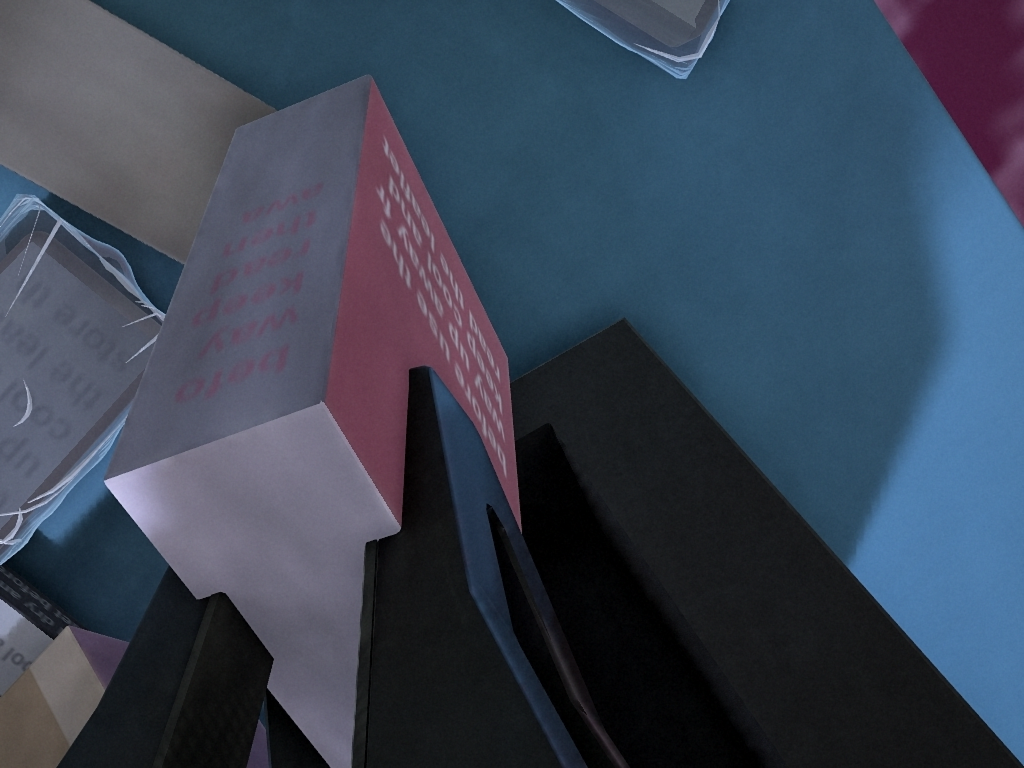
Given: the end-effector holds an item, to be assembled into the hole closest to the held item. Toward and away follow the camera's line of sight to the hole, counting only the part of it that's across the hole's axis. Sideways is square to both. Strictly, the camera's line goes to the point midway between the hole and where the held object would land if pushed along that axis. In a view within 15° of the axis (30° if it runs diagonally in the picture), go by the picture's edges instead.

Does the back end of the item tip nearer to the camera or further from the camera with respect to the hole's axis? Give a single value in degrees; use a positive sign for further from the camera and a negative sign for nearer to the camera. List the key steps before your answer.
Leading end at x=450, y=542
30 mm back along its center line: x=341, y=356
If it were straight, that would be at x=345, y=376
The difference has a component of 21.2 px further from the camera
At about 5.47 px/mm, that's 21.2 / 5.47 = 3.9 mm
Its back end leans asin(3.9 / 30) = 7° that way, so its leading end points nearer to the camera
Final answer: +7

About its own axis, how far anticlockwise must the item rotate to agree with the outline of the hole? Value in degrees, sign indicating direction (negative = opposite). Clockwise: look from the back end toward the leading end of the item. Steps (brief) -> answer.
Across its leading end, its midline runs from x=379, y=565 to x=521, y=518
Matched to the hole, that would run from x=381, y=580 to x=517, y=504
So it's rolled about 17° clockwise
Final answer: +17

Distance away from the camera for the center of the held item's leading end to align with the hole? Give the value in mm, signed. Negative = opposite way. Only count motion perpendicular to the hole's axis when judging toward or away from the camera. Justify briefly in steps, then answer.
Leading end at x=450, y=542, hole at x=581, y=615
Gap along the axis ≈ 26.6 mm
Pushed straight in, it lands at x=520, y=655
Its miss has a component of 2.7 px nearer to the camera
Scale that way ≈ 5.82 px/mm
Offset = 2.7 / 5.82 = 0.5 mm
Final answer: +0.5

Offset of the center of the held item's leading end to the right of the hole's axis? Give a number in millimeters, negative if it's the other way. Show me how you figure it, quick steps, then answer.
Leading end at x=450, y=542, hole at x=581, y=615
Gap along the axis ≈ 26.6 mm
Pushed straight in, it lands at x=520, y=655
Its miss has a component of 72.6 px to the left
Scale that way ≈ 7.21 px/mm
Offset = 72.6 / 7.21 = 10.1 mm
Final answer: -10.1
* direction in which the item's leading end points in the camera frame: [0.37, 0.75, 0.55]
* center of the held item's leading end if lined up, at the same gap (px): x=518, y=498
